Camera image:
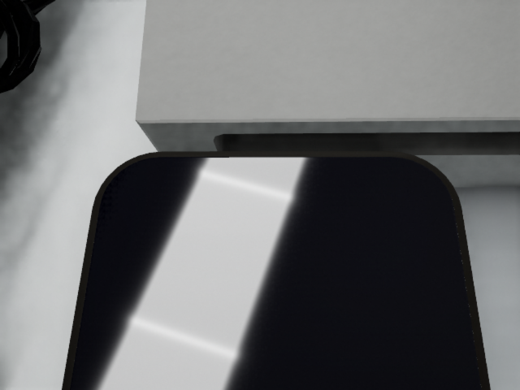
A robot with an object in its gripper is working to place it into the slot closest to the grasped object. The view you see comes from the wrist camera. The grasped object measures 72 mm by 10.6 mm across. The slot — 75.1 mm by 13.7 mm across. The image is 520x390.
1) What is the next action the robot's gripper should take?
Tilt the object's tail end 8 degrees farther from the camera, pivoting on its leading end. Shift the object 22.8 mm right and 9.7 mm farther from the camera. Then push it straight in.
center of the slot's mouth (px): (380, 144)
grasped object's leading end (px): (274, 158)
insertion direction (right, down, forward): [0.02, -0.96, 0.27]
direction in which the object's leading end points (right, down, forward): [0.02, -0.92, 0.40]
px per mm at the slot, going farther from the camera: 1.7
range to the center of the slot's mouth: 11.3 cm
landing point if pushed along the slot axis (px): (275, 132)
